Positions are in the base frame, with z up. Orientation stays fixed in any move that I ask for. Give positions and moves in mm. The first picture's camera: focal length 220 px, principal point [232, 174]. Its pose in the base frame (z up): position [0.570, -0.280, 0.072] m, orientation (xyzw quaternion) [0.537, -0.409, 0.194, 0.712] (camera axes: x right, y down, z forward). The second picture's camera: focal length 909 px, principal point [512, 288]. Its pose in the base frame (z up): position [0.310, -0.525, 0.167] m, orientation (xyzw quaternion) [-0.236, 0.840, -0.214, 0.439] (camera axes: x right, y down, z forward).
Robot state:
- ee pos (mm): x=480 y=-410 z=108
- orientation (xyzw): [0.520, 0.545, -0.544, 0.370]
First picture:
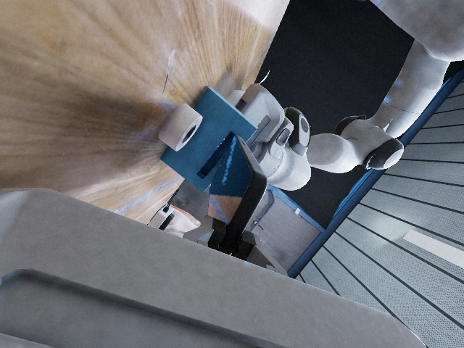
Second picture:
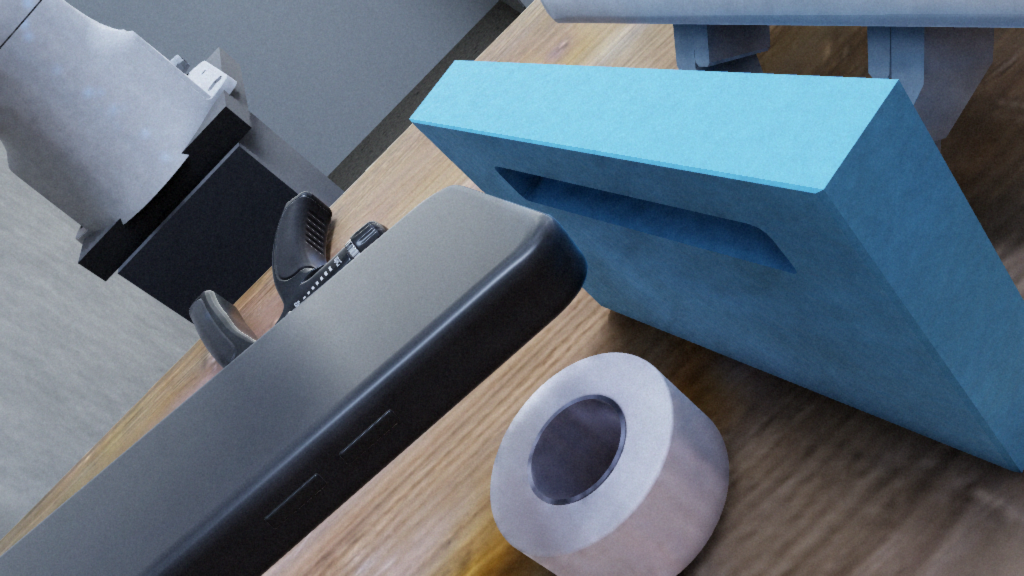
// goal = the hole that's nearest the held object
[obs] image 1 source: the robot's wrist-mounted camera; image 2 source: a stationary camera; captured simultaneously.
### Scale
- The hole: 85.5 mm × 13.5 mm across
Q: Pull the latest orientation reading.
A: [0.520, 0.545, -0.544, 0.370]
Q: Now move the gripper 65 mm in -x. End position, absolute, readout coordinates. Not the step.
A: x=415 y=-410 z=108
